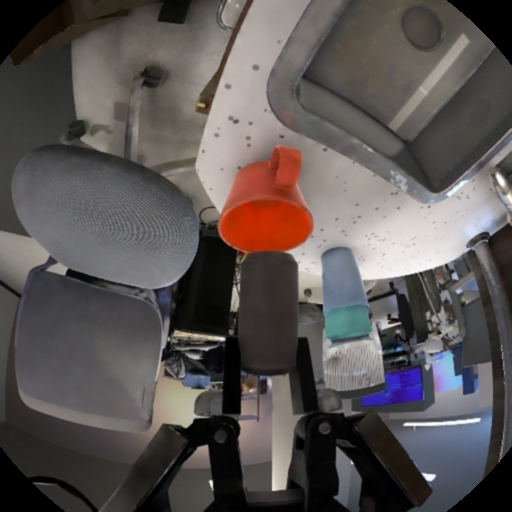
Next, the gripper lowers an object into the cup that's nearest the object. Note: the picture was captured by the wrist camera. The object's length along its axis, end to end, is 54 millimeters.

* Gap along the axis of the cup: 2.58 cm
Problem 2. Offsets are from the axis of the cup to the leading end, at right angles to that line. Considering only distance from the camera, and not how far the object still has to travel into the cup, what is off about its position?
It is too close to the camera
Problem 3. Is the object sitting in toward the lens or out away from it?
in
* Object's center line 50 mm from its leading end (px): [267, 361]
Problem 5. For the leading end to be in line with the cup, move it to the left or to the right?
Left
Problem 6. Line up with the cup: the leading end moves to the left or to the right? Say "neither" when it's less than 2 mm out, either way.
neither
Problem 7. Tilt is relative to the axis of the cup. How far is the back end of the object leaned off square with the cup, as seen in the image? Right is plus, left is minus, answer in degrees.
-3°
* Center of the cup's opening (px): [265, 231]
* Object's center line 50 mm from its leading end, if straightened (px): [272, 364]
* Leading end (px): [269, 257]
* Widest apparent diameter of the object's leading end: 51 px
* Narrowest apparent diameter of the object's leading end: 14 px
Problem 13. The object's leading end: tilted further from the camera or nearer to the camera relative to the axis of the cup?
Nearer
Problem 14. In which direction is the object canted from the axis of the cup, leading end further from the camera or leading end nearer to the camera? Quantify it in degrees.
Nearer, 14°
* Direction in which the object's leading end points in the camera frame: [0.03, -0.96, 0.27]
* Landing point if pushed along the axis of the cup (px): [268, 217]
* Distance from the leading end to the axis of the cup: 1.34 cm
